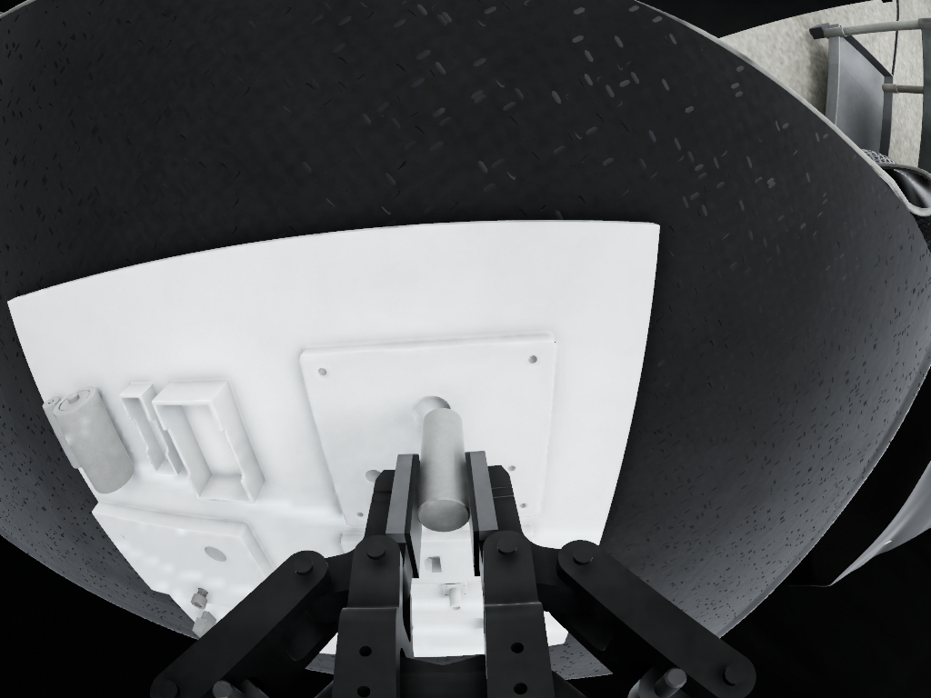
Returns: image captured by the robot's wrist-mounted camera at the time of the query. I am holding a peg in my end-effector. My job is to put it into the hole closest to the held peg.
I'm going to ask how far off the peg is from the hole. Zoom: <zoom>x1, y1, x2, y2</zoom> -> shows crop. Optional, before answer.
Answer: <zoom>340, 370, 550, 580</zoom>
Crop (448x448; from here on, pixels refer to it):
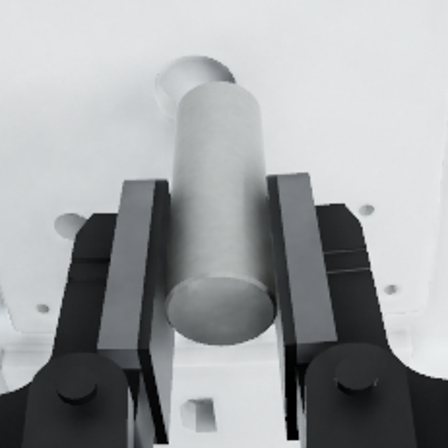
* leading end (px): [218, 115]
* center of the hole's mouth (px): [195, 90]
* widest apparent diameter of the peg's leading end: 86 px
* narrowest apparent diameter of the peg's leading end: 70 px
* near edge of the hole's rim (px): [194, 55]
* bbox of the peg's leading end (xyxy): [175, 79, 261, 149]
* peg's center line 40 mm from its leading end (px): [220, 266]
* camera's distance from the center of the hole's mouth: 18.3 cm
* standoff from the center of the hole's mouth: 18.4 mm
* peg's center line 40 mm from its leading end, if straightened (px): [223, 269]
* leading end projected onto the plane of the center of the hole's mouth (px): [217, 63]
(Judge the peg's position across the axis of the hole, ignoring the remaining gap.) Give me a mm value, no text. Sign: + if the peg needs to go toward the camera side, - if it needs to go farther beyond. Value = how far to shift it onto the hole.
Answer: -6.8
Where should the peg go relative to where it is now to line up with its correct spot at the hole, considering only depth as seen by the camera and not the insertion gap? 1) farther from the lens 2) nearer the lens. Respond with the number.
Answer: 1
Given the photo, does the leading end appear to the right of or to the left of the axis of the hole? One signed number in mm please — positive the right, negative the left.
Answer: 4.6
